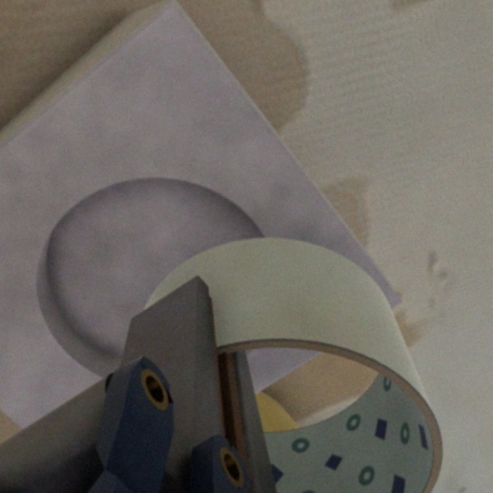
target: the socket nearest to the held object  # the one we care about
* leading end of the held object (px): (264, 346)
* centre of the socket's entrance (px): (157, 291)
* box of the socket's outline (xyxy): [36, 178, 277, 389]
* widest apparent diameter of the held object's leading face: 257 px
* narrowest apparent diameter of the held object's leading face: 199 px
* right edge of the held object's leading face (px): (395, 346)
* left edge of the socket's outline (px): (37, 296)
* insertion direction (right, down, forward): [0.01, -0.35, 0.94]
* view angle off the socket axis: 30°
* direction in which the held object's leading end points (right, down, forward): [0.06, -0.44, 0.89]
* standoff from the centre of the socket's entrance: 26.8 mm
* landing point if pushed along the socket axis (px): (256, 302)
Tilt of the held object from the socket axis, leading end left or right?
right
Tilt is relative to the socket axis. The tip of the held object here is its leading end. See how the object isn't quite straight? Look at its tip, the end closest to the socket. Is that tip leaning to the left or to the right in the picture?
Right
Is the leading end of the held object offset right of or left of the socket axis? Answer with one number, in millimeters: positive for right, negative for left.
35.4
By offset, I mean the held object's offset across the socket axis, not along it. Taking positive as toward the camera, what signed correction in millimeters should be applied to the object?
+6.2 mm
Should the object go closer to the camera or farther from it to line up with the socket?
Closer
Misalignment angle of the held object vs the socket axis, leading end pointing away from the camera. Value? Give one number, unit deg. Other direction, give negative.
-6
